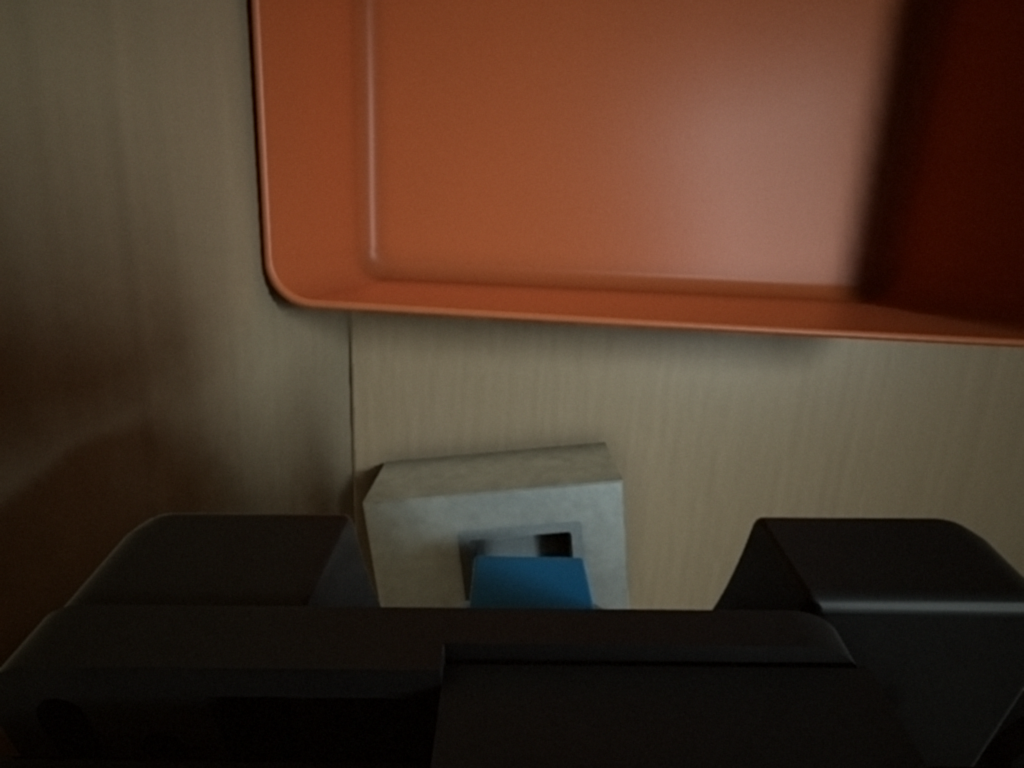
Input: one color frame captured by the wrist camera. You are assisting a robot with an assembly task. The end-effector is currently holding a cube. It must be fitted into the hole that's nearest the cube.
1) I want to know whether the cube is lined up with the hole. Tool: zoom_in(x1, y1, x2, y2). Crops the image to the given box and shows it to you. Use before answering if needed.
zoom_in(450, 470, 690, 710)
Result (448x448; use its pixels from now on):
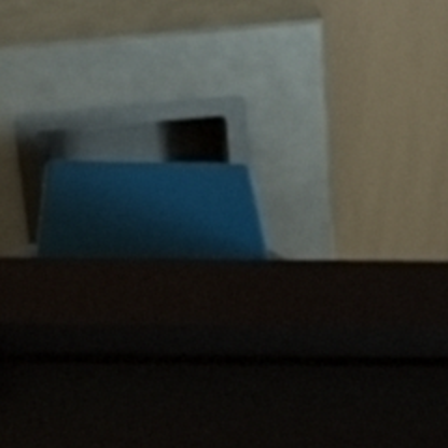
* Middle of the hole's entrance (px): (138, 207)
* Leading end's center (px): (145, 246)
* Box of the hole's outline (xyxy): [34, 114, 238, 295]
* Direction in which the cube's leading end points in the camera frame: [0.00, -0.25, 0.97]
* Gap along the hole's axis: 24.4 mm
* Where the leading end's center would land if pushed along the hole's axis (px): (141, 159)
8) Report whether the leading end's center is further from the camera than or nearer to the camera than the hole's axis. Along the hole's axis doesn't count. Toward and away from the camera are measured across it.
Nearer
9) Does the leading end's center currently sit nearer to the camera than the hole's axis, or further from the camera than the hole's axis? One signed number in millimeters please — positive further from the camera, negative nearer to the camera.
-9.2
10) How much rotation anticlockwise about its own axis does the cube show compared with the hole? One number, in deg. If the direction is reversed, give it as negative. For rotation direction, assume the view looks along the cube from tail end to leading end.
-7
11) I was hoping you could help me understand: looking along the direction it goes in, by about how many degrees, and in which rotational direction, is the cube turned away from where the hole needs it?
7° clockwise
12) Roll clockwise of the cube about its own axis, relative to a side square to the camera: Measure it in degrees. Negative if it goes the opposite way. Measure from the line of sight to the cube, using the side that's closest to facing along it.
4
